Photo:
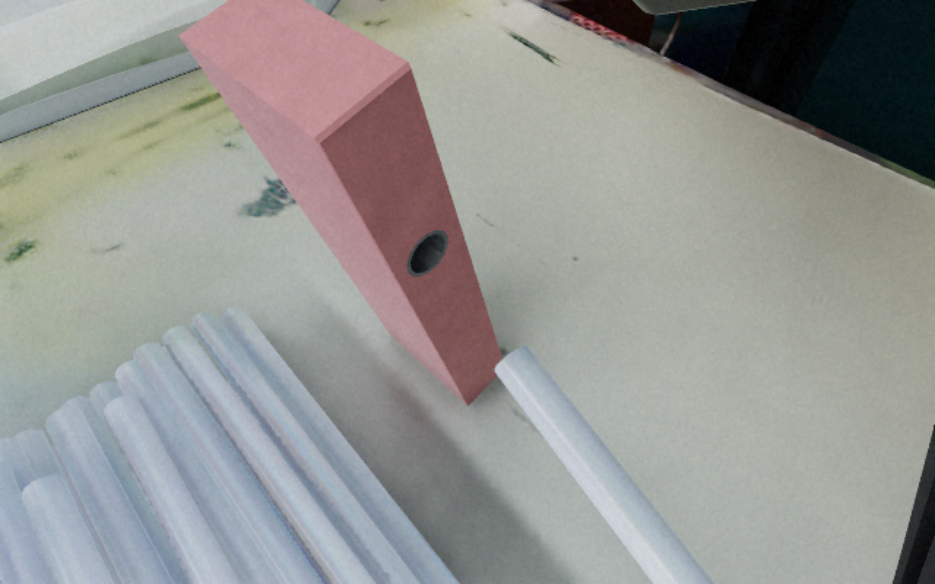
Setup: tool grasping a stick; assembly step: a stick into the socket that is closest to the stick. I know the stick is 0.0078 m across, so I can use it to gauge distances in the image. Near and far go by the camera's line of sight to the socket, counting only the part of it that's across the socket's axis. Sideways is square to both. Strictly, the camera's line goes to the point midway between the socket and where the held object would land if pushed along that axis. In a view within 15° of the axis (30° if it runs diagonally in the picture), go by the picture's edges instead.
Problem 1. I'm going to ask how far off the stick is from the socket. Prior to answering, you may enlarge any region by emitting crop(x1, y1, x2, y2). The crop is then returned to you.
crop(290, 160, 640, 510)
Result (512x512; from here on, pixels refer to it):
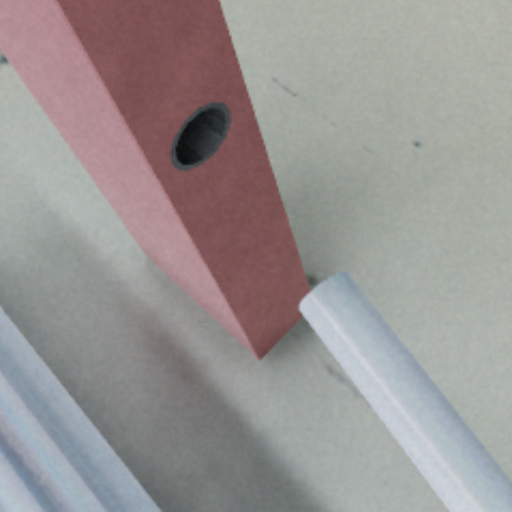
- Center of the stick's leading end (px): (322, 289)
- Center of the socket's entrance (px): (201, 136)
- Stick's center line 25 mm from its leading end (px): (451, 457)
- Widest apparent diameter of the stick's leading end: 61 px
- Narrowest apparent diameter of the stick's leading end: 11 px
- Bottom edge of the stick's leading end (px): (297, 308)
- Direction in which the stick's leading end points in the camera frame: [-0.58, -0.75, 0.32]
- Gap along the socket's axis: 24.7 mm

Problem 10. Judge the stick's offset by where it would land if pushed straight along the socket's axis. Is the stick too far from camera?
Yes

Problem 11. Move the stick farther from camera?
No

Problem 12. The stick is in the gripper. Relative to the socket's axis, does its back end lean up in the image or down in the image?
Down

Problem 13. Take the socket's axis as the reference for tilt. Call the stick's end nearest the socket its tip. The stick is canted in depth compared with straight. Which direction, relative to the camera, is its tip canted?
Toward the camera

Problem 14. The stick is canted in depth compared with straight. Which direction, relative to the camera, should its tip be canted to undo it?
Away from the camera

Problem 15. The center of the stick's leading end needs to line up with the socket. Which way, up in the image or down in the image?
Up

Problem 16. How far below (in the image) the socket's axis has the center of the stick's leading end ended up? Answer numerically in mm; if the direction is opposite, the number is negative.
5.4
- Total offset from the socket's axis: 7.7 mm
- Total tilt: 15°
